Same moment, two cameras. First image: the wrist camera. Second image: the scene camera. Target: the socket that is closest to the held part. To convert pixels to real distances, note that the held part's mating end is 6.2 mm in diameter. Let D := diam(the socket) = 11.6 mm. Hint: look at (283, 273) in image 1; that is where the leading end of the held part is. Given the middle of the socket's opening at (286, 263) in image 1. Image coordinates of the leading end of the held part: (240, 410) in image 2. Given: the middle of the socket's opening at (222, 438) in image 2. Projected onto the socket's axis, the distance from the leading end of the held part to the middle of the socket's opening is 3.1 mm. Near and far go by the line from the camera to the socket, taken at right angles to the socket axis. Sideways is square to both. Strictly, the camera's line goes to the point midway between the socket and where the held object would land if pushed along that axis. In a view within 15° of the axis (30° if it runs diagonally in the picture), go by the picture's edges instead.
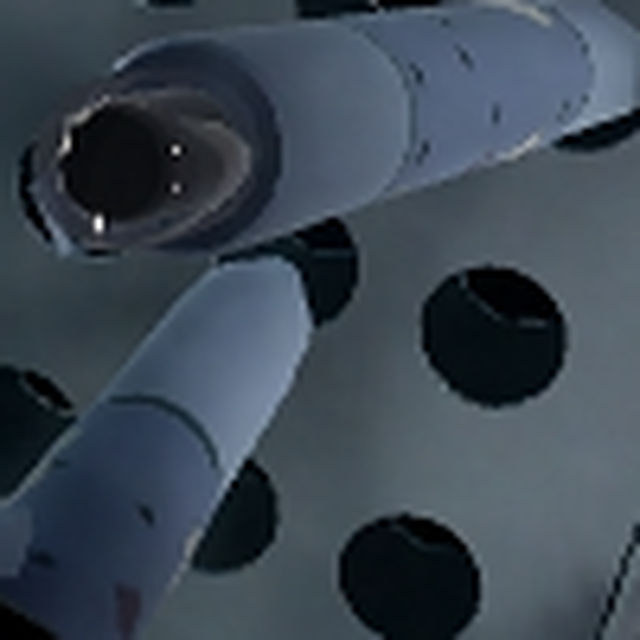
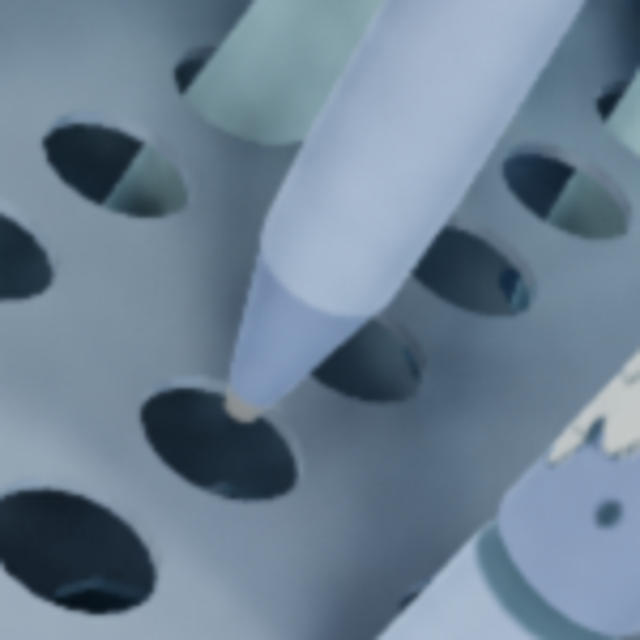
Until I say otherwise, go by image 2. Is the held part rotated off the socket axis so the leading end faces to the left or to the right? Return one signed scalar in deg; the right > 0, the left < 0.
-3.6
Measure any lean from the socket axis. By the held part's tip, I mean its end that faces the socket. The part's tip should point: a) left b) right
b
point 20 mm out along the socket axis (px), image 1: (234, 347)
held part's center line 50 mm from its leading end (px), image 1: (142, 470)
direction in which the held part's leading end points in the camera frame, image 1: [0.27, -0.17, 0.95]
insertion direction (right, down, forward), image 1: [0.28, -0.23, 0.93]
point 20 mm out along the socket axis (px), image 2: (332, 213)
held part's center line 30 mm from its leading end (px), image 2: (441, 72)
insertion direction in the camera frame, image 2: [-0.37, 0.73, 0.58]
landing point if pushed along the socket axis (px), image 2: (223, 443)
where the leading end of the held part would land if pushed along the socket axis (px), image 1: (290, 260)
